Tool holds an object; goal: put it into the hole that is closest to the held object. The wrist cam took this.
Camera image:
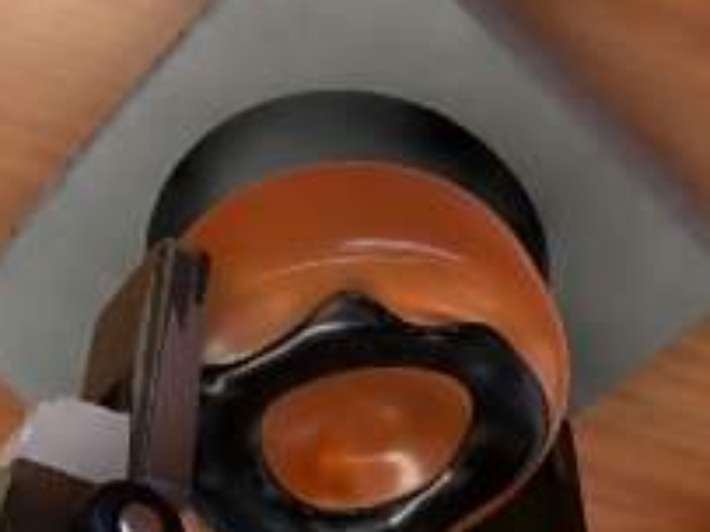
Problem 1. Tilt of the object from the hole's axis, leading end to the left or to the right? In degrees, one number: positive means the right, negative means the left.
-14

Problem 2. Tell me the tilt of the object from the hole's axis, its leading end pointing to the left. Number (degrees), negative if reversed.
14

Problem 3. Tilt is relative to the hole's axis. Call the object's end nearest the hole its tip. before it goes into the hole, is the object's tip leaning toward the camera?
yes

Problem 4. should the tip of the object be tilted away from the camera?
yes

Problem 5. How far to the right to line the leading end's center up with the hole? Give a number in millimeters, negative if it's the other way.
-0.2

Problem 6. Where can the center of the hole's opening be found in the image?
(344, 283)

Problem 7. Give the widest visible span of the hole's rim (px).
407 px

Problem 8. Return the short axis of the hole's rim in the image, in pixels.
352 px

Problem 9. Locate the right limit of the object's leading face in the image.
(520, 331)

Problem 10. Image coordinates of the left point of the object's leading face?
(142, 323)

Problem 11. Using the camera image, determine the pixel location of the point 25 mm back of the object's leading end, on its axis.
(366, 441)

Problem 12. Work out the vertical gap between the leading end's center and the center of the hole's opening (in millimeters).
13.1 mm

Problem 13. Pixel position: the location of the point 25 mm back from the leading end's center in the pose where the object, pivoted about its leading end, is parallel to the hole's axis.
(320, 429)

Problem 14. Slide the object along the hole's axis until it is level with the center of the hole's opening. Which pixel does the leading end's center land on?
(345, 283)

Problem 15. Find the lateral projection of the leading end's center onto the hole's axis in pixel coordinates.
(336, 327)
